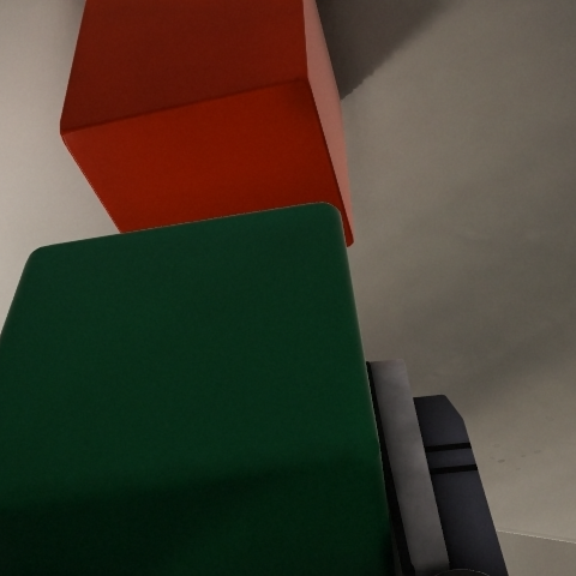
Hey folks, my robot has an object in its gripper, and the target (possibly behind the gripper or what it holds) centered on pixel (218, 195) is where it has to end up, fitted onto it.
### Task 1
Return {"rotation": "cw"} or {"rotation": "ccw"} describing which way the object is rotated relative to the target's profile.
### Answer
{"rotation": "cw"}
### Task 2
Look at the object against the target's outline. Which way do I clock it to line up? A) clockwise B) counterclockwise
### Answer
B
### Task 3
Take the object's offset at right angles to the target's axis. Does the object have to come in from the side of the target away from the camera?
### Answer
No
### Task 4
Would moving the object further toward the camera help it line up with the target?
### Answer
No
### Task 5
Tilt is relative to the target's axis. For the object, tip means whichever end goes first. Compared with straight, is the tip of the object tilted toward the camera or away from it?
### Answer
The tip is tilted 14° away from the camera.
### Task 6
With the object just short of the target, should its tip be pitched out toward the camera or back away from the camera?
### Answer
Out toward the camera
